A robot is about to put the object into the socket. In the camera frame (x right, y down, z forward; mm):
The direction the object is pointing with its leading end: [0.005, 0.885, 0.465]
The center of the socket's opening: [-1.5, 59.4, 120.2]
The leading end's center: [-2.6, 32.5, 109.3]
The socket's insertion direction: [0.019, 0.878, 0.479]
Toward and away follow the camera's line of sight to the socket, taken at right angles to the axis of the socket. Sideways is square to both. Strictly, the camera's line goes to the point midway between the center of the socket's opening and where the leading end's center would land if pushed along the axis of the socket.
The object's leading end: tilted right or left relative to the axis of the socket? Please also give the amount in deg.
Left, 0.8 deg
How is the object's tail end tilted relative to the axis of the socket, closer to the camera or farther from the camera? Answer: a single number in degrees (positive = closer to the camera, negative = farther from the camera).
-0.9
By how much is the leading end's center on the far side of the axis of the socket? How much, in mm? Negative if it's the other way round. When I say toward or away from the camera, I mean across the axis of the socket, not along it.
+3.3
